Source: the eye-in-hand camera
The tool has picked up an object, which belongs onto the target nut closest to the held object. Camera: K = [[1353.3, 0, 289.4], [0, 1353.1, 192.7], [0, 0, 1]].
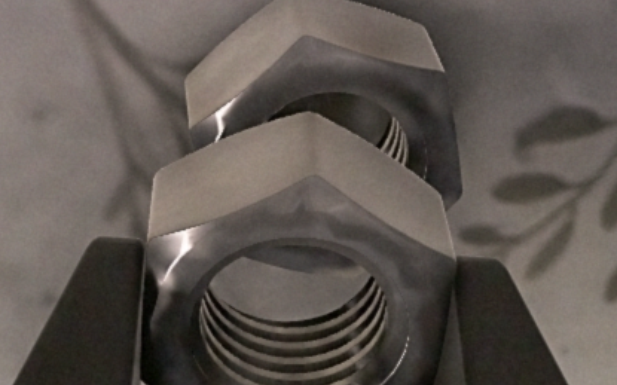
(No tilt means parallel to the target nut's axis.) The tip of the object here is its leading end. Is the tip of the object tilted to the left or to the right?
The tip is tilted to the right.
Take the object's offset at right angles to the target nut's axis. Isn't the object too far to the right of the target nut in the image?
No
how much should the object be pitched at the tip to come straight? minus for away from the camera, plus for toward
+1.9°
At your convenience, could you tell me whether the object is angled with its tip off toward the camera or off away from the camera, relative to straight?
Away
